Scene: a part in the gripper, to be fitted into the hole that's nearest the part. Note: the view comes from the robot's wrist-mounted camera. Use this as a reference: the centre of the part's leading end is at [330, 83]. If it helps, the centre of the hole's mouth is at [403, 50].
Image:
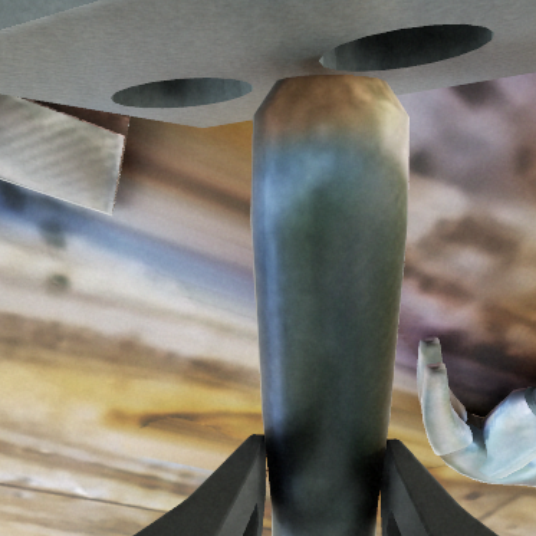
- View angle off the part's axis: 82°
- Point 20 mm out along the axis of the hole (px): [408, 181]
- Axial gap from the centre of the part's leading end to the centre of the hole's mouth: 3.6 mm
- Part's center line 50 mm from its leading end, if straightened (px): [352, 371]
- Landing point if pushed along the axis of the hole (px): [328, 58]
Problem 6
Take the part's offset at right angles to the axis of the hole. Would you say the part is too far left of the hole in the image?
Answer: Yes
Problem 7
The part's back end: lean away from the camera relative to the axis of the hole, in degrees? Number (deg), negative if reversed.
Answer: 2
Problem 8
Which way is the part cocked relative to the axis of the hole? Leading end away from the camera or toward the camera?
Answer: Toward
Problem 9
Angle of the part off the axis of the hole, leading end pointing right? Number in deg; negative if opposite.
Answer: 6
